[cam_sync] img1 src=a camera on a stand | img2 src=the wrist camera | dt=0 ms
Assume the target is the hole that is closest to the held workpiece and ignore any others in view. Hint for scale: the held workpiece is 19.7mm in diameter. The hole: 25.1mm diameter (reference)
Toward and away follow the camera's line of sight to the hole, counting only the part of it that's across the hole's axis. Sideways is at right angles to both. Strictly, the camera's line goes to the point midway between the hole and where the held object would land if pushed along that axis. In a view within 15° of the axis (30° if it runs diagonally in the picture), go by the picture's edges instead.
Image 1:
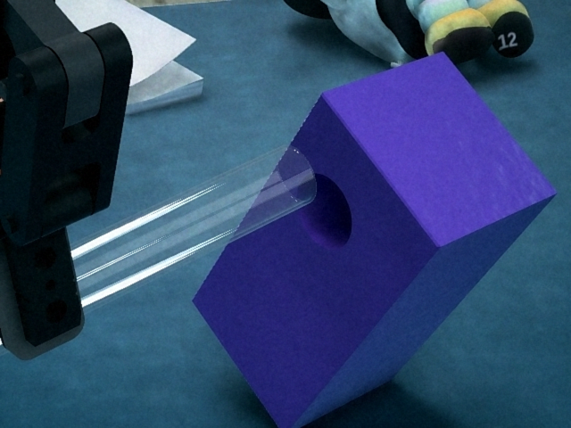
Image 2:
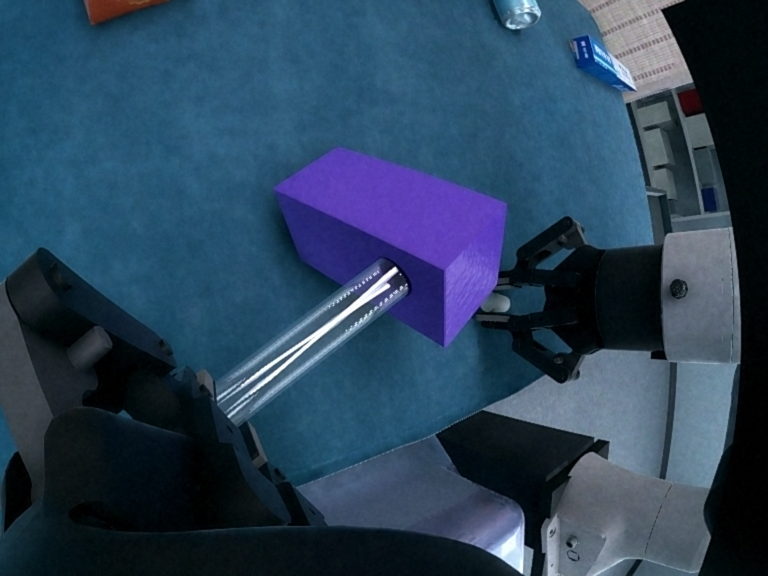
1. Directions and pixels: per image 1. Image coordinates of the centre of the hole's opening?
(323, 211)
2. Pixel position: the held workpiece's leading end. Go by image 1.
(296, 173)
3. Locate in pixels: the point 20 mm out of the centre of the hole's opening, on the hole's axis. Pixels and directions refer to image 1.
(276, 231)
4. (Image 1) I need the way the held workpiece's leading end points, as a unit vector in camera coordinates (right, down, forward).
[0.77, -0.38, 0.51]
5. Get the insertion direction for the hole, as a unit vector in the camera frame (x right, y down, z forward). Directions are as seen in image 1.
[0.74, -0.30, 0.61]
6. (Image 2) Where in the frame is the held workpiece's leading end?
(393, 276)
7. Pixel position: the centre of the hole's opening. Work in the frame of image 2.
(391, 276)
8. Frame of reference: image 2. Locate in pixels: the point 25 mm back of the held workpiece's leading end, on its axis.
(349, 309)
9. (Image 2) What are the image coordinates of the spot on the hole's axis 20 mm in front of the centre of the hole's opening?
(364, 303)
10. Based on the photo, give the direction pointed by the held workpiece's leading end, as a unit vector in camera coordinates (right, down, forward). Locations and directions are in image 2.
[0.74, -0.57, 0.35]
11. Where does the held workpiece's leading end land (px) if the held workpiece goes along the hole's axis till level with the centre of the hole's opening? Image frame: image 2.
(403, 267)
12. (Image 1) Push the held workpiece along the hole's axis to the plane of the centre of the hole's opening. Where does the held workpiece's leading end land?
(313, 167)
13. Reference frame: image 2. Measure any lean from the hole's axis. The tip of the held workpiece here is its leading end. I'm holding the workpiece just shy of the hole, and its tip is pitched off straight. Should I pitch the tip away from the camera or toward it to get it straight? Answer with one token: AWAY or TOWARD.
AWAY
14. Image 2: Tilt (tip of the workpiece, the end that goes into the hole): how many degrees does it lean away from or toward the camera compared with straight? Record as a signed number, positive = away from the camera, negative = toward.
-5°
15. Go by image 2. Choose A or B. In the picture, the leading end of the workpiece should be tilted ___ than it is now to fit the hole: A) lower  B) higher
B
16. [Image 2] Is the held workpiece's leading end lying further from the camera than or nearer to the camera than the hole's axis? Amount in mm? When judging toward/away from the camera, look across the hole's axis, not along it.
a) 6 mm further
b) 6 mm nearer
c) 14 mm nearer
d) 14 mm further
c
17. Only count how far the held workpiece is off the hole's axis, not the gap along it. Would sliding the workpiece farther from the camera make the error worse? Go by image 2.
No
